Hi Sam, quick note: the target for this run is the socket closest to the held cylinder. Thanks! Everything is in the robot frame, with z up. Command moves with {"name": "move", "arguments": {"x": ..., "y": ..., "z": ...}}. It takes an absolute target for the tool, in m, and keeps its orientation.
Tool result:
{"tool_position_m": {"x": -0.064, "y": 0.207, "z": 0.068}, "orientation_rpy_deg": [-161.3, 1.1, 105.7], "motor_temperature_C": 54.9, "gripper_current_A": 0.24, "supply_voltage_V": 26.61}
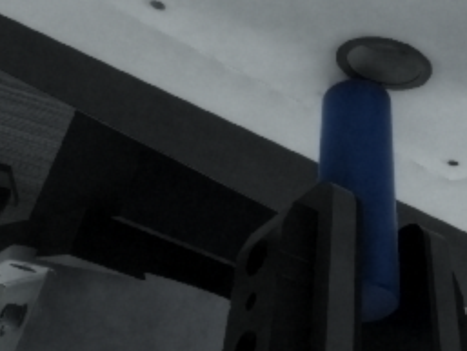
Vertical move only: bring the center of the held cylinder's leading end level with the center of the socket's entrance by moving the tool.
{"name": "move", "arguments": {"x": -0.064, "y": 0.207, "z": 0.063}}
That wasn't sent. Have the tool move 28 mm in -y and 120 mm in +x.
{"name": "move", "arguments": {"x": 0.056, "y": 0.179, "z": 0.068}}
